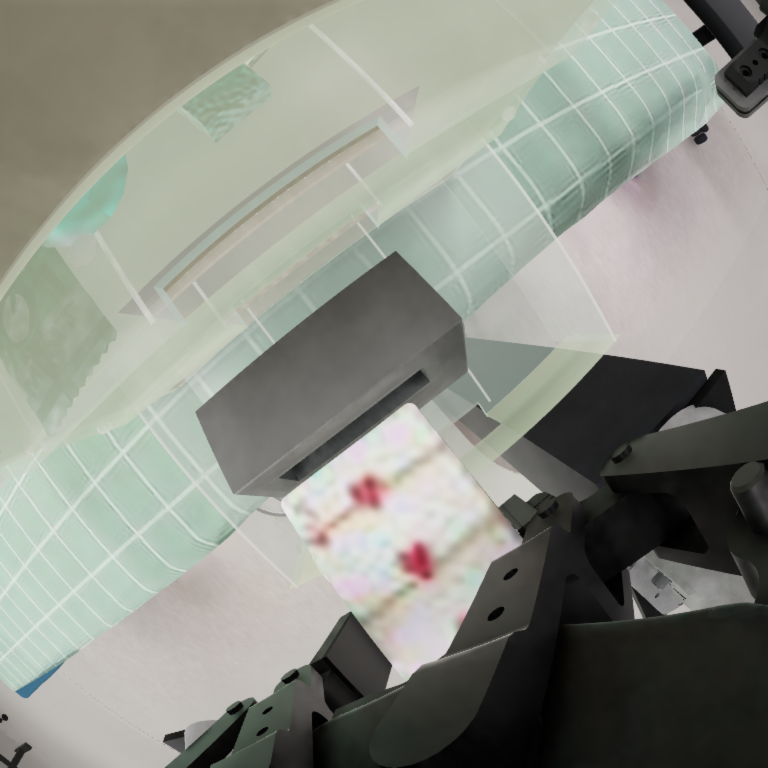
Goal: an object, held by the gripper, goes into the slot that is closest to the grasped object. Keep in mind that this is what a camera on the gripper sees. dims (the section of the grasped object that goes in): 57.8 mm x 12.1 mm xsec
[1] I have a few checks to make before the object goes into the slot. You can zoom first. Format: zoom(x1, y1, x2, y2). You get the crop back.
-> zoom(170, 270, 530, 630)
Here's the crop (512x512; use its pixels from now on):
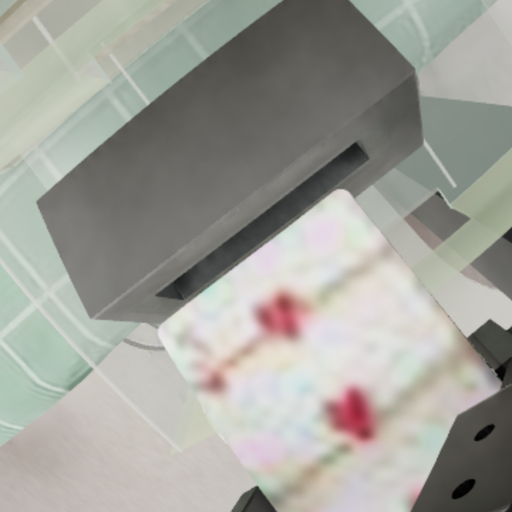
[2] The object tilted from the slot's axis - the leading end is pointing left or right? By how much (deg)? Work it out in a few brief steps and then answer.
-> Leading end at [250, 262]
50 mm back along its center line: [375, 432]
If it were straight, that would be at [372, 435]
The difference has a component of 4.1 px right
At about 4.44 px/mm, that's 4.1 / 4.44 = 0.9 mm
Its rear end leans asin(0.9 / 50) = 1° that way, so its leading end points left
=> Left, 1°
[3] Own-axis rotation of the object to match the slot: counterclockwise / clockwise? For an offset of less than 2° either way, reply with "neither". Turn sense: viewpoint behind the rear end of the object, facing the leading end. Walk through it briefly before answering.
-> Across its leading end, its midline runs from [166, 328] to [342, 189]
Matched to the slot, that would run from [165, 328] to [343, 190]
So it's rolled about 1° counterclockwise
=> neither
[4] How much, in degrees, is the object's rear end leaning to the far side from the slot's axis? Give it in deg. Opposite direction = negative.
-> 0
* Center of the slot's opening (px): [264, 226]
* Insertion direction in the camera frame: [-0.56, -0.74, 0.37]
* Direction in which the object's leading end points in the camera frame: [-0.58, -0.73, 0.36]
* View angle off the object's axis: 74°
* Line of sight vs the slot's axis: 71°
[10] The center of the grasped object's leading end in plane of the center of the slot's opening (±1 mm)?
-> No
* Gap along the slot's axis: 5.7 mm
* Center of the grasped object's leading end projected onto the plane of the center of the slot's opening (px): [238, 243]
